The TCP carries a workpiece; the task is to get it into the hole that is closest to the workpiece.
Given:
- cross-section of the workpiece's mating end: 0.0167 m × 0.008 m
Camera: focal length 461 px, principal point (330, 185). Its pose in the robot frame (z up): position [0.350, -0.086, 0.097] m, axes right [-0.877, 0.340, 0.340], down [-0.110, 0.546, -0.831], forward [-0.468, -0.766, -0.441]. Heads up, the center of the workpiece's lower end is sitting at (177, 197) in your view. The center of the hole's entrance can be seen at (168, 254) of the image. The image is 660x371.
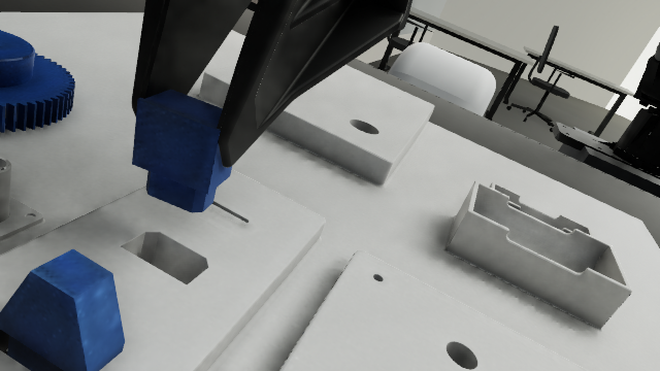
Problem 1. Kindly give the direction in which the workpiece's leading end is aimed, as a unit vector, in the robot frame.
[-0.06, 0.00, -1.00]

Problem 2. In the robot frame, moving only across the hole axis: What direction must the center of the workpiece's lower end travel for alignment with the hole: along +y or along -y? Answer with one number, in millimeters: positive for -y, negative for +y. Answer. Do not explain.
-9

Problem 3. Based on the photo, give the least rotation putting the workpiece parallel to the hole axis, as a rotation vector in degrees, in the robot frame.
[0, -4, 0]

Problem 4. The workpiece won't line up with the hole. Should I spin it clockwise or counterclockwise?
Spin it 5° clockwise.

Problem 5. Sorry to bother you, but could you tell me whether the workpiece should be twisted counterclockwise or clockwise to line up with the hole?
Clockwise

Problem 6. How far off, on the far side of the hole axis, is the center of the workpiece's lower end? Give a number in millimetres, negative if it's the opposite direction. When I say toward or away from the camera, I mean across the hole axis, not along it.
9

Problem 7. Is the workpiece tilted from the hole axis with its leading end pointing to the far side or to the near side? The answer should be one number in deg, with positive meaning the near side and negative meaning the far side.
-1

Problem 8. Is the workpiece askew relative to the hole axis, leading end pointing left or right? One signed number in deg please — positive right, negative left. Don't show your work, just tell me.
4

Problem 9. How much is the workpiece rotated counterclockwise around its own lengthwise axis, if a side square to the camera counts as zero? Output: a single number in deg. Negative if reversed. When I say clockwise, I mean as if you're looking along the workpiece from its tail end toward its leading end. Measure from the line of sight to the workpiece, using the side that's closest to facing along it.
-27

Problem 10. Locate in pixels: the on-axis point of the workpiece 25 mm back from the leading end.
(191, 110)

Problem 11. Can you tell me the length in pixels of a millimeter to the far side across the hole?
2.5

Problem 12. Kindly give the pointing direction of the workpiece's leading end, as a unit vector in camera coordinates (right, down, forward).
[-0.28, 0.84, 0.47]

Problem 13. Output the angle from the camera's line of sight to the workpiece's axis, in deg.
56°

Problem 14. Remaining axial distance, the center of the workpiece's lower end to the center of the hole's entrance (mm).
12 mm

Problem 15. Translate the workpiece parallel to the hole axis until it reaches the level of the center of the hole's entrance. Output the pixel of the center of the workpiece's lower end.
(169, 232)
